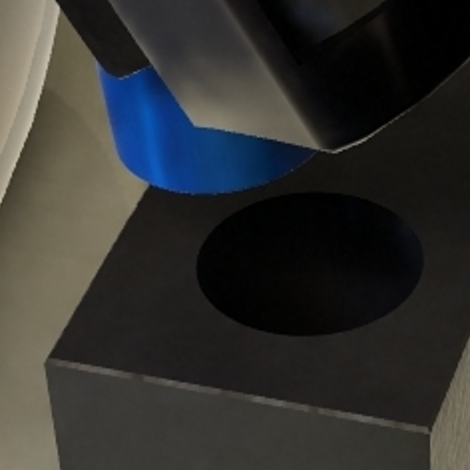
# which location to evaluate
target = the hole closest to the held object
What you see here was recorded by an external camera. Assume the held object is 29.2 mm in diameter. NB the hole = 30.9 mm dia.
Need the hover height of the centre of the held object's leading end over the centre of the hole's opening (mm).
21.2 mm
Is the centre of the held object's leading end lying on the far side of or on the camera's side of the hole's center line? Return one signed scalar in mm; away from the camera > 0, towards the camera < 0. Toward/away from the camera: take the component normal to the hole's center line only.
+2.7
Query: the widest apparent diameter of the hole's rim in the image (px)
228 px
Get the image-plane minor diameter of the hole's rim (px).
143 px
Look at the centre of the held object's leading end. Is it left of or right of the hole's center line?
left
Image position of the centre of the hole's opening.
x=309, y=261
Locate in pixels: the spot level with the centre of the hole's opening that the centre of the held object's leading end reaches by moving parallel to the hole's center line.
x=235, y=254
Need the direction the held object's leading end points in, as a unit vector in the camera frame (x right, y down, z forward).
[0.14, 0.72, 0.68]
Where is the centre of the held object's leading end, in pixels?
x=225, y=127
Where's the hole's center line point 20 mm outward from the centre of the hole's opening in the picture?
x=303, y=142
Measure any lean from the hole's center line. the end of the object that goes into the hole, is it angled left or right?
right
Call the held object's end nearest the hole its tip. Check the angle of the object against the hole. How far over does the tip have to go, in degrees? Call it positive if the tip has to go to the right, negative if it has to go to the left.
-5°
